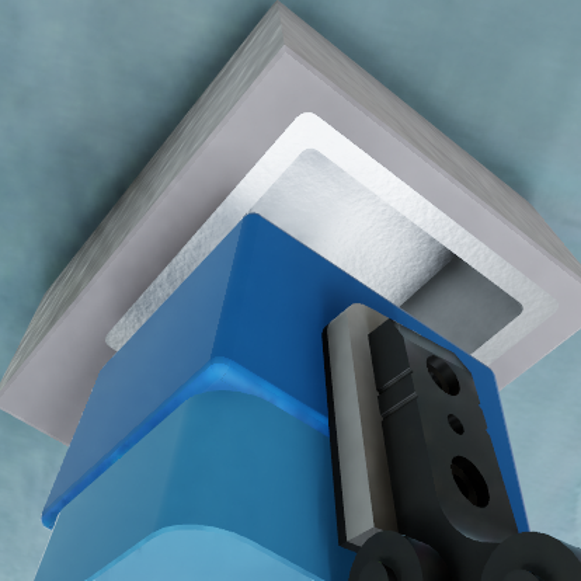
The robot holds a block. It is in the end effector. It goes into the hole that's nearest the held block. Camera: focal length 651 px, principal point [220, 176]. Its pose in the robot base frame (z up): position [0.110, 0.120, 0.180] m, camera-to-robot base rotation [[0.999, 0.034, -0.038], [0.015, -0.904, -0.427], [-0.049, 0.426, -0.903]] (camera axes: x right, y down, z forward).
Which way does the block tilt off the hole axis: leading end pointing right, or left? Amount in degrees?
8° right
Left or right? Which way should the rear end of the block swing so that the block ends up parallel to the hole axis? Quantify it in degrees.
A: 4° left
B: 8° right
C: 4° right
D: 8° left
B
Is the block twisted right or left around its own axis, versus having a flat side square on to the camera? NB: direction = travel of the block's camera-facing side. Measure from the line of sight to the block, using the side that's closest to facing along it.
right
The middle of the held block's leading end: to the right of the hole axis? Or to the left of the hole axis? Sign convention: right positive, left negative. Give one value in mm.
-10.3
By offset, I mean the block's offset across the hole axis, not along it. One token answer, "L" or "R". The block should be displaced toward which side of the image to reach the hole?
R
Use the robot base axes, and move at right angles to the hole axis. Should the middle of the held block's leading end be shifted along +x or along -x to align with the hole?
+x
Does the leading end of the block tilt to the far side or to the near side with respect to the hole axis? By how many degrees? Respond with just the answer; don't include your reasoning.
7° to the near side
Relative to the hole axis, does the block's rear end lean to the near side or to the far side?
far side
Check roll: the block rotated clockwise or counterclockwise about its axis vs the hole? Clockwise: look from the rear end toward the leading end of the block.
counterclockwise
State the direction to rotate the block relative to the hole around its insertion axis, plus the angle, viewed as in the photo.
clockwise, 2°
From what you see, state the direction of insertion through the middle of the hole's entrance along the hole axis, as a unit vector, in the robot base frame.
[0.00, 0.00, -1.00]
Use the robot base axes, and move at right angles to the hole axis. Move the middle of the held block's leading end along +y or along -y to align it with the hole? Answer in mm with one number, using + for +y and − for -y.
0.5
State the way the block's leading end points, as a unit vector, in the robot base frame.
[0.12, 0.13, -0.98]
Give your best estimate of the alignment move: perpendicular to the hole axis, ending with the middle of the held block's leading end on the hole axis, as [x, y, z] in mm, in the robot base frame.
[10.4, 0.5, 0.0]
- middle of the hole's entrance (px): [324, 324]
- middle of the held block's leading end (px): [283, 368]
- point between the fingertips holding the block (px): [263, 428]
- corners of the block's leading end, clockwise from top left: [251, 204], [497, 368], [307, 488], [99, 367]
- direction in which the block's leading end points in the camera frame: [0.17, -0.54, 0.83]
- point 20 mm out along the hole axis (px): [333, 382]
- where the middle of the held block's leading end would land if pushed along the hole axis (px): [281, 324]
